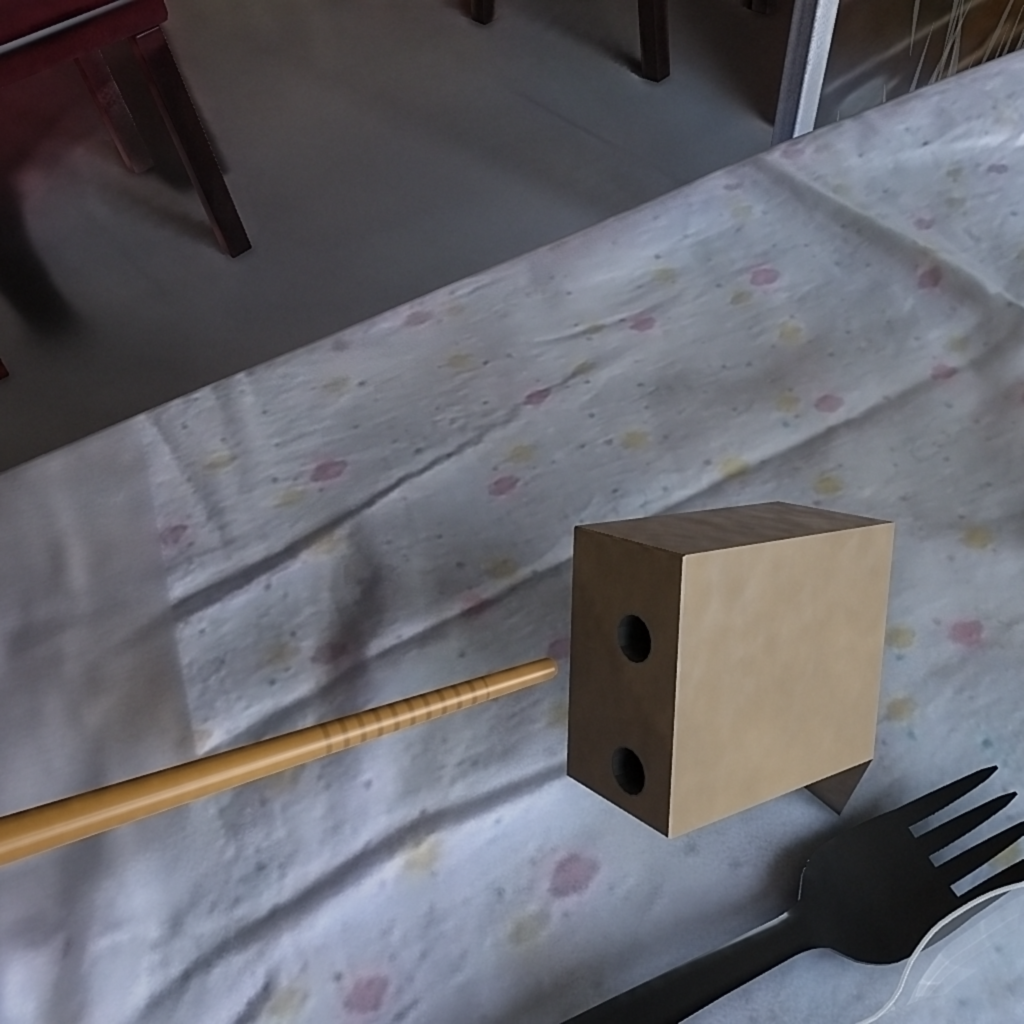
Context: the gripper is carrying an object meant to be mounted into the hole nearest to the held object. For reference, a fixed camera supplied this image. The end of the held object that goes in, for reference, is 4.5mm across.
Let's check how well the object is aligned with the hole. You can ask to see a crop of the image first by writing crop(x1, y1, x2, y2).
crop(410, 530, 710, 830)
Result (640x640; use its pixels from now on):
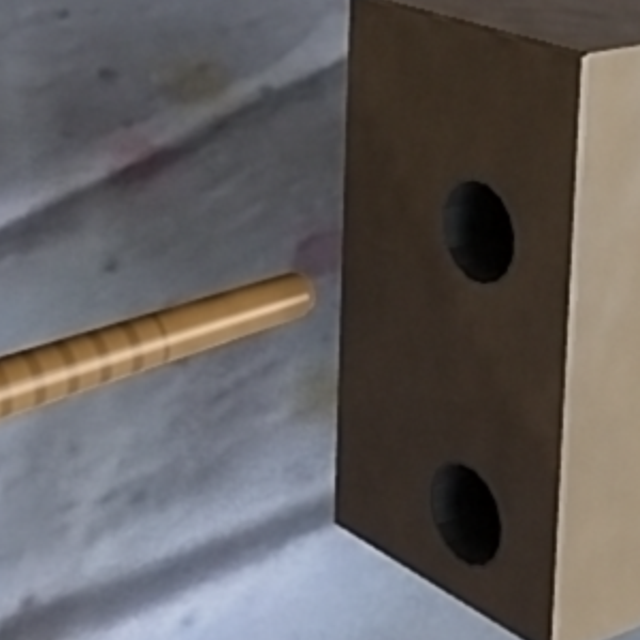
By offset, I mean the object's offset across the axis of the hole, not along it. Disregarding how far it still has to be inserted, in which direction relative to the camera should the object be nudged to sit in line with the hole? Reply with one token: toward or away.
toward
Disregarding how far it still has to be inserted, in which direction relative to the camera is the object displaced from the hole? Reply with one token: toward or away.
away
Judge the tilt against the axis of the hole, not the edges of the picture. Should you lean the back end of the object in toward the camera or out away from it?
toward
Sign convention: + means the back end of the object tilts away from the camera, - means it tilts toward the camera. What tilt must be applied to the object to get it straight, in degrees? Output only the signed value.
-6
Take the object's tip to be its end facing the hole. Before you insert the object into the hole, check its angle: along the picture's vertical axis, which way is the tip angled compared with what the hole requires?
Up
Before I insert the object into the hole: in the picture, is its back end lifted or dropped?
Dropped
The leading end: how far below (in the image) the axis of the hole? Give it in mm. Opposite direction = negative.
1.5
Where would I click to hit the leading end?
[310, 289]
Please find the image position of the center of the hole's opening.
[478, 232]
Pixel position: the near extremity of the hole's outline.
[512, 224]
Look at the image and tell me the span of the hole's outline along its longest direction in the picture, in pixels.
104 px
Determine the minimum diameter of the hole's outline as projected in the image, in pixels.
67 px
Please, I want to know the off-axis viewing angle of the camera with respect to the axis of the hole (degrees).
49°
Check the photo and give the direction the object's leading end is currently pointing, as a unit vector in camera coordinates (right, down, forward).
[0.86, -0.18, 0.48]
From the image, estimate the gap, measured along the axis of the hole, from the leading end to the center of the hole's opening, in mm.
14.3 mm
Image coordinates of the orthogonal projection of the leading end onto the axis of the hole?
[341, 262]
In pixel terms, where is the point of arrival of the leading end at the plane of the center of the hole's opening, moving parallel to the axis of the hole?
[445, 258]
